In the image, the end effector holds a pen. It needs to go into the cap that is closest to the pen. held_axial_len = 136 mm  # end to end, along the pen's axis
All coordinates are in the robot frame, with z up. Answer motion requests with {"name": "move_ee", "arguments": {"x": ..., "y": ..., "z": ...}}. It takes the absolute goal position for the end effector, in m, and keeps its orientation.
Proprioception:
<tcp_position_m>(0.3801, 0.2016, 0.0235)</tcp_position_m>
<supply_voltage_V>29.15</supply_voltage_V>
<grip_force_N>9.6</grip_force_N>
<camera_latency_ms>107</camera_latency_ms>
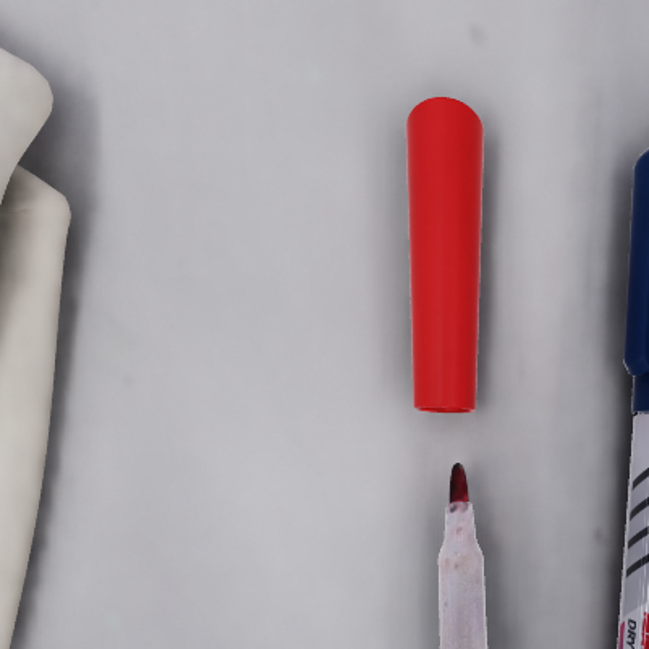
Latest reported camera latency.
107 ms

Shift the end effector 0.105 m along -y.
{"name": "move_ee", "arguments": {"x": 0.3801, "y": 0.0966, "z": 0.0235}}
